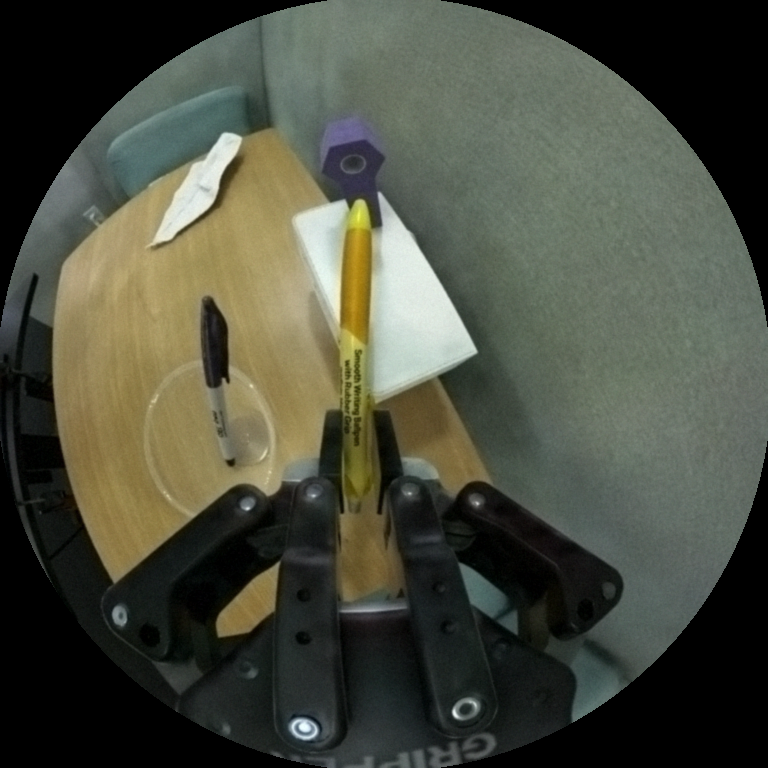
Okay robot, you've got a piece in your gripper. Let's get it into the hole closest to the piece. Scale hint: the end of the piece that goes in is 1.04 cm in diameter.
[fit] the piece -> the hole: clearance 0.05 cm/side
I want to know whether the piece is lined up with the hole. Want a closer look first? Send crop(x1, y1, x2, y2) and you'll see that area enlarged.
crop(270, 80, 440, 250)
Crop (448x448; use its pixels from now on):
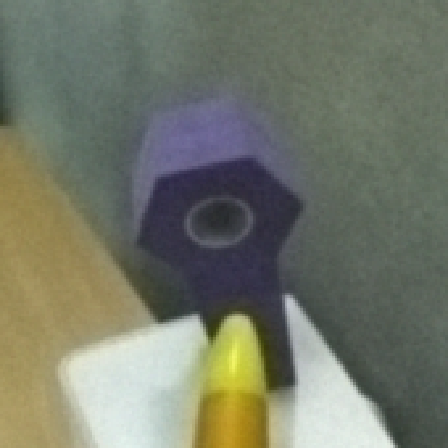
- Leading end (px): (237, 320)
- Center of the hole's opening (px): (219, 222)
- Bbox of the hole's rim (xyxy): [189, 199, 249, 244]
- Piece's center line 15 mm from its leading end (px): (233, 398)
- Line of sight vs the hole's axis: 34.0°
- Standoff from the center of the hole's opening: 31.6 mm
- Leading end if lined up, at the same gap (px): (237, 321)
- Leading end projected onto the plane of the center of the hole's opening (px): (219, 220)
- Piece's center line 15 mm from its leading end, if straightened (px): (248, 381)
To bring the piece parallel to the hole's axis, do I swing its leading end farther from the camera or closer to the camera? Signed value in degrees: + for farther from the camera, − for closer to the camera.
16.5
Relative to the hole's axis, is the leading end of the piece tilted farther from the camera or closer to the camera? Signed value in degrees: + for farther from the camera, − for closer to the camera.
-16.5
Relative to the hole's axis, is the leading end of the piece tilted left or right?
Right
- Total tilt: 19.5°
